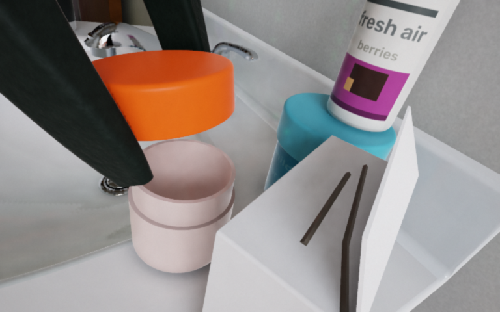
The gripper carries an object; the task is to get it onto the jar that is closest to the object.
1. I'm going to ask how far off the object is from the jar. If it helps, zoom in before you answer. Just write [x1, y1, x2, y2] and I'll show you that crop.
[0, 0, 300, 300]
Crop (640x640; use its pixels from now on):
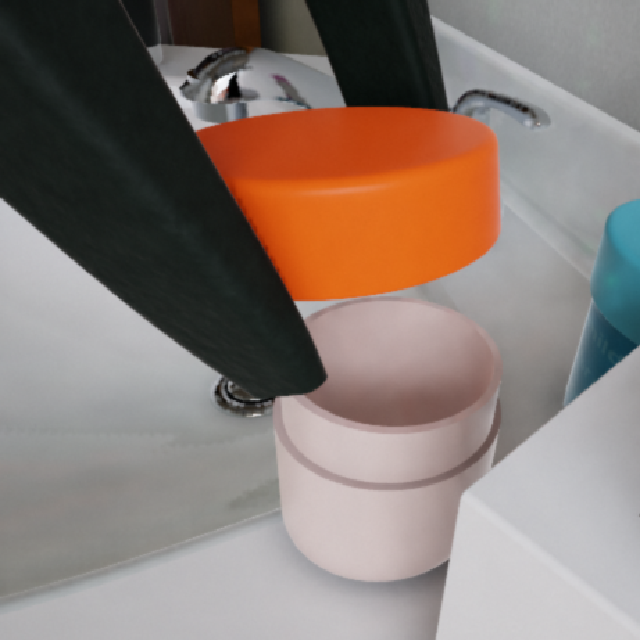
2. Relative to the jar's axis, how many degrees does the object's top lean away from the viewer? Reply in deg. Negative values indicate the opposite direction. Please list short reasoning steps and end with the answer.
Lower end at (353, 232)
10 mm back along its center line: (344, 179)
If it were straight, that would be at (353, 181)
The difference has a component of 2.2 px away from the viewer
At about 2.22 px/mm, that's 2.2 / 2.22 = 1.0 mm
Its top leans asin(1.0 / 10) = 6° that way, so its lower end points toward the viewer
=> 6
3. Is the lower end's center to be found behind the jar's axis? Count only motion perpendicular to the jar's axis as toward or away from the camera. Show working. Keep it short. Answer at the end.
Lower end at (353, 232), jar at (395, 355)
Gap along the axis ≈ 34.8 mm
Pushed straight on, it lands at (351, 374)
Its miss has a component of 20.3 px toward the viewer
Scale that way ≈ 2.8 px/mm
Offset = 20.3 / 2.8 = 7.3 mm
=> No
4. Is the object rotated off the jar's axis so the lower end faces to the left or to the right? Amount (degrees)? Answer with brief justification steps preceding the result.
Lower end at (353, 232)
10 mm back along its center line: (344, 179)
If it were straight, that would be at (353, 181)
The difference has a component of 10.0 px to the left
At about 5.95 px/mm, that's 10.0 / 5.95 = 1.7 mm
Its top leans asin(1.7 / 10) = 10° that way, so its lower end points to the right
=> 10° right
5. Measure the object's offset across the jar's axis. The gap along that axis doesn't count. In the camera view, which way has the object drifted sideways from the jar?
To the left
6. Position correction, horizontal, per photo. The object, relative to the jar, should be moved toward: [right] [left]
Right
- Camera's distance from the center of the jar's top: 14.1 cm
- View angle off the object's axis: 69°
